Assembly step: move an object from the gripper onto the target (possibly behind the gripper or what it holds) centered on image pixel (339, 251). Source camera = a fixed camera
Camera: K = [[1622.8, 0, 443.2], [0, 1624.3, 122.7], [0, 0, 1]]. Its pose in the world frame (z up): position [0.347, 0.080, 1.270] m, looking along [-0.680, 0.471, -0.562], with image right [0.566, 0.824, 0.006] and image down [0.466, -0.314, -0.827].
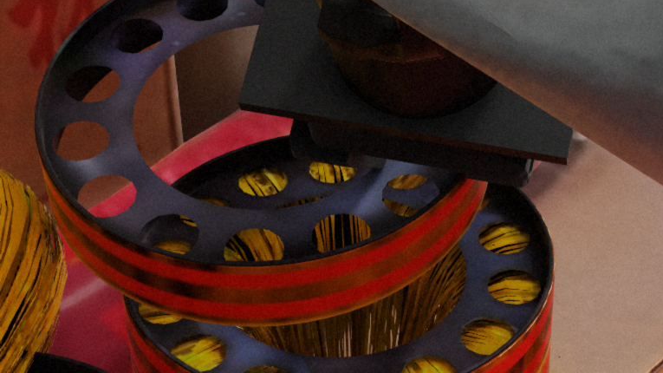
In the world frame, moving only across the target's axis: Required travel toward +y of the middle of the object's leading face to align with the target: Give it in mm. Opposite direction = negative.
13.7
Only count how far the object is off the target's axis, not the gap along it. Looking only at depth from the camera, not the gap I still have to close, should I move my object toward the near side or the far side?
Toward the near side.
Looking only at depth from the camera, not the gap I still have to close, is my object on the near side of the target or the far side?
It's on the far side.
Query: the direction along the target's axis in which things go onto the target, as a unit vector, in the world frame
[0.00, 0.00, -1.00]
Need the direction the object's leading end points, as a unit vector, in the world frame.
[-0.15, 0.09, -0.98]
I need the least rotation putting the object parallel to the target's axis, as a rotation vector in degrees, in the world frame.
[-5, -9, 0]
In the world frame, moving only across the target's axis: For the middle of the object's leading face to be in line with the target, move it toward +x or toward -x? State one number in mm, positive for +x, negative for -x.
24.9
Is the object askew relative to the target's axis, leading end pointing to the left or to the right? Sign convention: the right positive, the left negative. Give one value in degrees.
1
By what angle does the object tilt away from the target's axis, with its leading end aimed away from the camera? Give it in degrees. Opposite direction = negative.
10
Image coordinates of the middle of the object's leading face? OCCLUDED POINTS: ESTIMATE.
[270, 154]
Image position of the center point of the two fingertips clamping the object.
[437, 154]
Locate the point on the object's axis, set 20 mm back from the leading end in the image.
[267, 116]
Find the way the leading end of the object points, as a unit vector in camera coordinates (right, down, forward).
[-0.01, 0.72, 0.70]
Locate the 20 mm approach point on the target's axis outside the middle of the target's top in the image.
[337, 209]
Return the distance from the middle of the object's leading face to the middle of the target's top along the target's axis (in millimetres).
36.5 mm
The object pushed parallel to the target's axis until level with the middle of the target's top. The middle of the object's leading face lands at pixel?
[275, 230]
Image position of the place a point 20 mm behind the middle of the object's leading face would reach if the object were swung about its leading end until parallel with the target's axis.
[267, 110]
